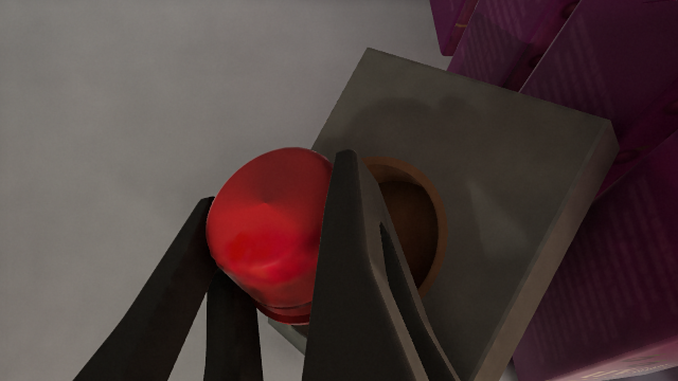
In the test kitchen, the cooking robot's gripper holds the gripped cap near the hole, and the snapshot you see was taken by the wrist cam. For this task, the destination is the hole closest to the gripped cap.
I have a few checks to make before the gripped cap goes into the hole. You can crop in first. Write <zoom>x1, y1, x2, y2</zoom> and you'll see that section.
<zoom>200, 61, 520, 381</zoom>
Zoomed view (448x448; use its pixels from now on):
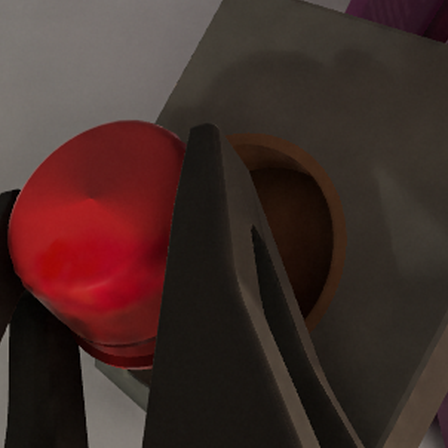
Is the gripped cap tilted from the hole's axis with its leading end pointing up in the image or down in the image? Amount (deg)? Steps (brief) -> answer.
Leading end at [159, 272]
20 mm back along its center line: [95, 203]
If it were straight, that would be at [82, 237]
The difference has a component of 36.1 px up in the image
At about 7.29 px/mm, that's 36.1 / 7.29 = 5.0 mm
Its back end leans asin(5.0 / 20) = 14° that way, so its leading end points down in the image
Answer: 14° down
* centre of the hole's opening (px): [227, 249]
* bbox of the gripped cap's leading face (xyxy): [68, 184, 257, 371]
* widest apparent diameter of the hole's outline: 225 px
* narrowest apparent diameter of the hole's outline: 192 px
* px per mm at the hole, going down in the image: 5.8
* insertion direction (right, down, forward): [0.49, 0.32, 0.81]
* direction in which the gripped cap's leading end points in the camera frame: [0.42, 0.55, 0.72]
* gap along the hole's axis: 16.4 mm
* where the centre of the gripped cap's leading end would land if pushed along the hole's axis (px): [209, 294]
